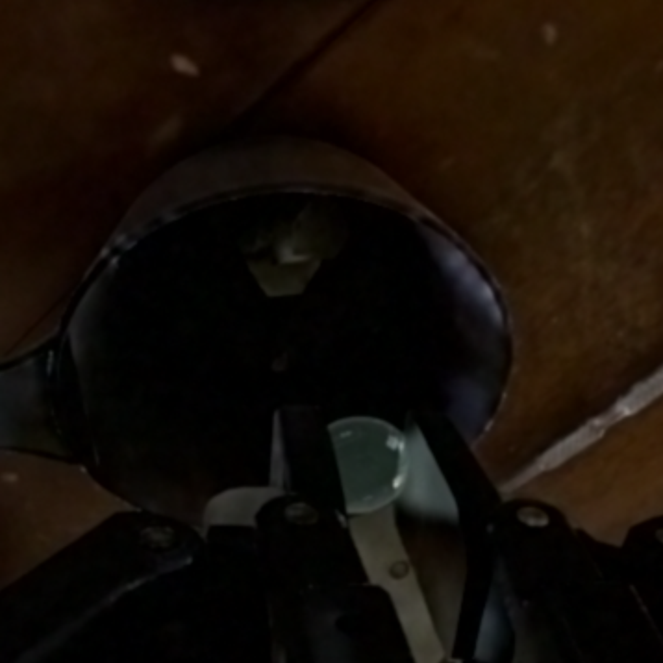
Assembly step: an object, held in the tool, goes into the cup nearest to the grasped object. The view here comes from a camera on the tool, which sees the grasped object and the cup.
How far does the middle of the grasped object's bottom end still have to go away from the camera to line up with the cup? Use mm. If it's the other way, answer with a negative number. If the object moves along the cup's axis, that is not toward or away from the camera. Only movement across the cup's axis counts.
1.2
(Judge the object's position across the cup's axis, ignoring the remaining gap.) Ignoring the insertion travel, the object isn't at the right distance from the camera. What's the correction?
Move it farther from the camera.
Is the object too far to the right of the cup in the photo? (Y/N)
Y
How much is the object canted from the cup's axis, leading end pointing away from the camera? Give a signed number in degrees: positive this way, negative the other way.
3
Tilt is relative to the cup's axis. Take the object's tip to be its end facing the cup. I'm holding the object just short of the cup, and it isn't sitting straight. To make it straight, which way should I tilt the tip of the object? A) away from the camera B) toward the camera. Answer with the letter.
B
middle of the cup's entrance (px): [286, 387]
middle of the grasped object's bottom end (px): [354, 452]
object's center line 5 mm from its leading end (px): [358, 471]
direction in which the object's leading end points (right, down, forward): [0.00, -0.56, 0.83]
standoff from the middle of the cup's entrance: 21.6 mm
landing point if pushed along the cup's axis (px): [340, 374]
